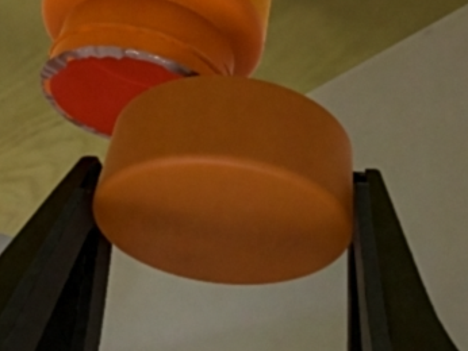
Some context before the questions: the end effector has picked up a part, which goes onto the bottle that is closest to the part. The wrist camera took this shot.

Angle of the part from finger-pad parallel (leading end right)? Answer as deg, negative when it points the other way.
0.8
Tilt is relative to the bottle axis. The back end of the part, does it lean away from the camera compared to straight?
No
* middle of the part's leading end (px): (233, 153)
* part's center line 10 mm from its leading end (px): (227, 194)
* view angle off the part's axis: 55.8°
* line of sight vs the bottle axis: 60.6°
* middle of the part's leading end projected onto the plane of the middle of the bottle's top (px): (238, 122)
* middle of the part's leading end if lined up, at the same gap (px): (125, 136)
